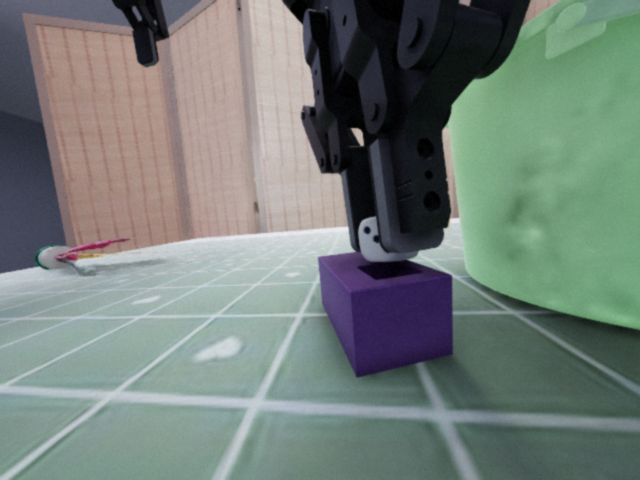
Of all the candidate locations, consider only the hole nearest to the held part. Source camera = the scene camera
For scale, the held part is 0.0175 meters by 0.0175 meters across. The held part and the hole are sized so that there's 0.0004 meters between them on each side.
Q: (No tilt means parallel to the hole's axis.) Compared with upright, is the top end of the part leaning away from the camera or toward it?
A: away
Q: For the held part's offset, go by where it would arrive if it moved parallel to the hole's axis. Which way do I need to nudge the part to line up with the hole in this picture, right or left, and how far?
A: Left, 1.7 mm
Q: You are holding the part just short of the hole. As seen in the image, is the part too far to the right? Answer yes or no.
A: Yes
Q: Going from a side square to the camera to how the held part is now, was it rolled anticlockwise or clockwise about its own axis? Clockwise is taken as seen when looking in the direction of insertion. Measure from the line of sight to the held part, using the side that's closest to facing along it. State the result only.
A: Clockwise
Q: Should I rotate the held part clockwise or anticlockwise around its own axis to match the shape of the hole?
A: Clockwise
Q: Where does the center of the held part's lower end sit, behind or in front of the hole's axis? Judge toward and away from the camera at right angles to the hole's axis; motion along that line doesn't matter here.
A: Behind
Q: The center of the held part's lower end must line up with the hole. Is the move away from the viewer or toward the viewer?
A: Toward
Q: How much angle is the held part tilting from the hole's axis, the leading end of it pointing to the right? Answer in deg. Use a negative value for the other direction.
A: 4
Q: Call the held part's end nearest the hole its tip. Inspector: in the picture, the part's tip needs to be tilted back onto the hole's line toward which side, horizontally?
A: Left
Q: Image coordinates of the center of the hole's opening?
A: (387, 269)
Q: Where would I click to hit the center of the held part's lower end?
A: (391, 259)
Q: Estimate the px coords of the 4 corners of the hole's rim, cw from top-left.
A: (355, 266), (395, 261), (425, 272), (375, 280)
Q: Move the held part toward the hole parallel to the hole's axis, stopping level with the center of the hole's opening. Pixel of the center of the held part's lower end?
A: (391, 264)
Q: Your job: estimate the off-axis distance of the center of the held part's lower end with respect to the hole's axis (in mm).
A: 6.6
